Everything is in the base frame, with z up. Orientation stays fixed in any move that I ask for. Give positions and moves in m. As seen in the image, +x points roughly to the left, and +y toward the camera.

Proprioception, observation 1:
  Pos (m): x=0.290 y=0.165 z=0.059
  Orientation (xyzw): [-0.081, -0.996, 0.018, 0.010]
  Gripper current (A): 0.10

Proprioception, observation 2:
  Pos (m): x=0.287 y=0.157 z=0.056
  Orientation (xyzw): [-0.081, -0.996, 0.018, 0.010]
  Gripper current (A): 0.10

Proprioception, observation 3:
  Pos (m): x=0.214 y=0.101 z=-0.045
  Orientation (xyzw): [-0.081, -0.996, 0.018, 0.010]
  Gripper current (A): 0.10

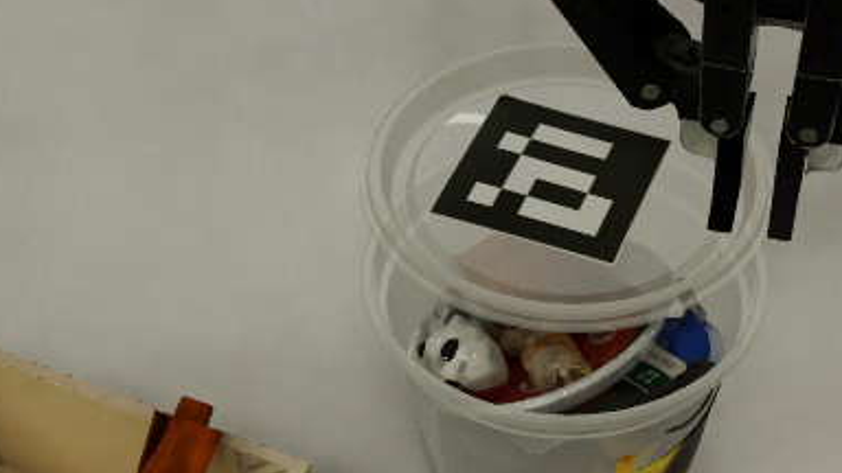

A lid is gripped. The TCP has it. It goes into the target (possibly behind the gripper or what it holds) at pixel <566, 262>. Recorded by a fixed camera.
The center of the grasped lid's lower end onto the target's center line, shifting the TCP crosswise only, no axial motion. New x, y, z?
x=0.213 y=0.125 z=-0.045
